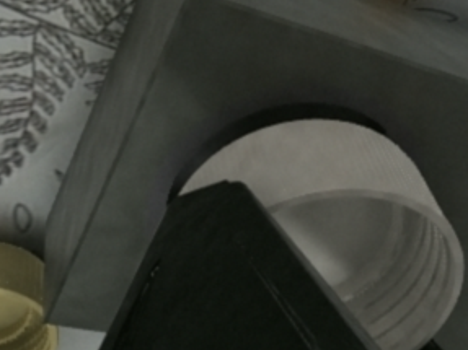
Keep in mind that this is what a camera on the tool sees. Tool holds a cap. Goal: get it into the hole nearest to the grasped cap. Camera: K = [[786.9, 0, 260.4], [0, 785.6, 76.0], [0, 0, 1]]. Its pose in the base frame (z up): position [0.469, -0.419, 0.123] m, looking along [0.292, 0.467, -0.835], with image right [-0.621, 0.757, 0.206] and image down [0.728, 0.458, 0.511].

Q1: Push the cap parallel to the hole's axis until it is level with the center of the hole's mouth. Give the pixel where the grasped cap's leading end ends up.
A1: (282, 185)

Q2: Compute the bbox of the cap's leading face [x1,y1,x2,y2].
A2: [166, 115, 419, 310]

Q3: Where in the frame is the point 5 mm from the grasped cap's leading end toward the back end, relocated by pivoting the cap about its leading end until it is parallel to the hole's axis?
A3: (304, 243)

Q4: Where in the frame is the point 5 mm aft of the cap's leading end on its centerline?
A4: (303, 244)

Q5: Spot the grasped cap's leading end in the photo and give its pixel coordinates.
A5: (295, 221)

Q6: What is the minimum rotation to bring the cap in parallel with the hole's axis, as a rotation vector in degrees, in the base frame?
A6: [0, -2, 0]

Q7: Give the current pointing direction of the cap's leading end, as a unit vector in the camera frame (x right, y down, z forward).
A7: [-0.18, -0.53, 0.83]

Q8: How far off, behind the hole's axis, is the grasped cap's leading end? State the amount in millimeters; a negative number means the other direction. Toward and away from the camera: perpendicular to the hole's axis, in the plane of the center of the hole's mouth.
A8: -4.8

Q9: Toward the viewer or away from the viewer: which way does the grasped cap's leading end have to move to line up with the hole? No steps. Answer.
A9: Away

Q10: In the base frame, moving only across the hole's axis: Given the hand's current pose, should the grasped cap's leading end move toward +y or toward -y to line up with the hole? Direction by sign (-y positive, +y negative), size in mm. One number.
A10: -3.9

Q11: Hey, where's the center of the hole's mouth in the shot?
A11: (289, 206)

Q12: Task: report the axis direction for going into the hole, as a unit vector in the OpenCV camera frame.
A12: [-0.21, -0.51, 0.83]

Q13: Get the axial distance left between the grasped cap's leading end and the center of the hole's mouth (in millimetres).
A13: 8.6 mm

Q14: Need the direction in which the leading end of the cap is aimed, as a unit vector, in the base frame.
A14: [-0.03, 0.01, -1.00]

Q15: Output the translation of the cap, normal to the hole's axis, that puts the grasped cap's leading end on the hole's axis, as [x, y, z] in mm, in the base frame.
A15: [2.9, 3.9, 0.0]
